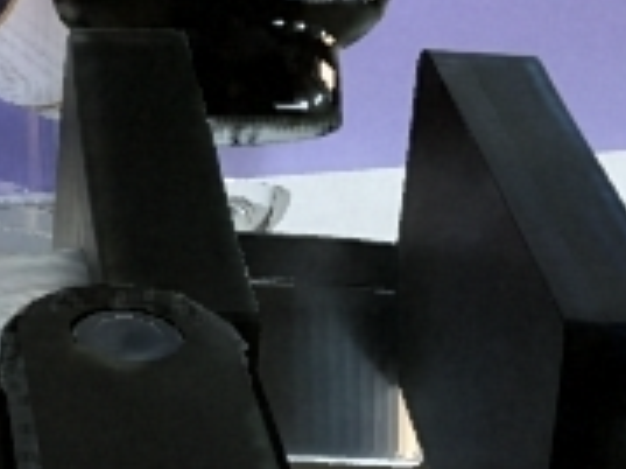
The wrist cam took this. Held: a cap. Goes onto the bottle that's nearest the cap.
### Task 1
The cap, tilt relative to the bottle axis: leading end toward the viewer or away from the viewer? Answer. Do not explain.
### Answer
toward
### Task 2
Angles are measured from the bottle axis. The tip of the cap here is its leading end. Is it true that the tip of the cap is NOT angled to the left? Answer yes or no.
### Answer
yes
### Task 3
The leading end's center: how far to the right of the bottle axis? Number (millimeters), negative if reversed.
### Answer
+2.5
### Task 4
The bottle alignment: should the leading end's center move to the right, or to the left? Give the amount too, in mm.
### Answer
left, 2.5 mm
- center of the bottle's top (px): (222, 125)
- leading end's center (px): (263, 244)
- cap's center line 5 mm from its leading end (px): (262, 320)
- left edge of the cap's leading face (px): (100, 237)
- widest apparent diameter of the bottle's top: 237 px
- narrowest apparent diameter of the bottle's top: 44 px
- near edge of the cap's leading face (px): (263, 231)
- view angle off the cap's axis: 85.6 deg
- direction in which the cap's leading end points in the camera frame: [0.05, -0.98, 0.21]
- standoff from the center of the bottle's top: 8.4 mm
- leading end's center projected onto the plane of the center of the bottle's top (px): (259, 120)
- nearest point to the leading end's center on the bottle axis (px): (225, 248)
